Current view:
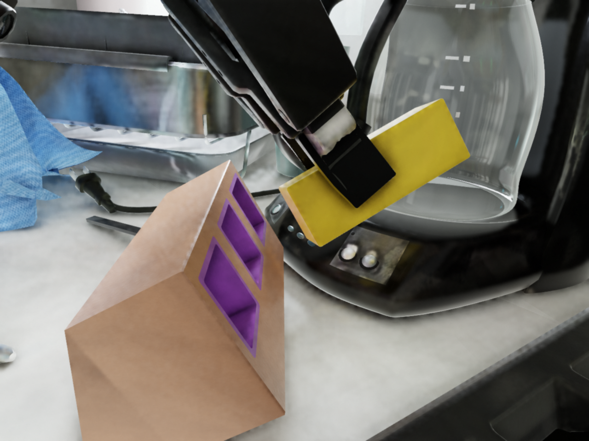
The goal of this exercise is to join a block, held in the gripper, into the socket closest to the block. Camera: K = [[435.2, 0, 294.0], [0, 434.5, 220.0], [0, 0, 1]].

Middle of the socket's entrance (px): x=242, y=242
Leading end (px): x=297, y=216
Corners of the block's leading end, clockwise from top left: x=277, y=187, x=286, y=188, x=320, y=248, x=307, y=239
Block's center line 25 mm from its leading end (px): x=345, y=188
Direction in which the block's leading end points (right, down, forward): [-0.86, 0.51, -0.11]
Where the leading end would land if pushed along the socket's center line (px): x=245, y=242
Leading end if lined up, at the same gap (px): x=296, y=215
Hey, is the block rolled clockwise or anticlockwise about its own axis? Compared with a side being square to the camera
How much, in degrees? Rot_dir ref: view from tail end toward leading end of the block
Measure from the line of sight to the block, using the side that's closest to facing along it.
9° anticlockwise
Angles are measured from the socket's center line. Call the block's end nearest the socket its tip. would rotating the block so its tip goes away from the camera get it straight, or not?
yes
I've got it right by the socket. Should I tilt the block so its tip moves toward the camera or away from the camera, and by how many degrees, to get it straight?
Tip away from the camera, 15°
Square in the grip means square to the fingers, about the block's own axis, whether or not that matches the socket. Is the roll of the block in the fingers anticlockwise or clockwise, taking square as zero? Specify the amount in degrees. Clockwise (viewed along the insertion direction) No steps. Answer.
6° clockwise
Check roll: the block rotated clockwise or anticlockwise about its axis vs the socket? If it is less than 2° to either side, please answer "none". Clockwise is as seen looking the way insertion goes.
Clockwise
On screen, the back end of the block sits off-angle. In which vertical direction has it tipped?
Up
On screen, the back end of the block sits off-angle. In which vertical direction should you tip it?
Down
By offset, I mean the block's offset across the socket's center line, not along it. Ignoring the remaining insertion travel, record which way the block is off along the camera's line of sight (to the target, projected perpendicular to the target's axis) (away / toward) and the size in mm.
Away, 3 mm
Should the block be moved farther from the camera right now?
No
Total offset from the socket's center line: 3 mm
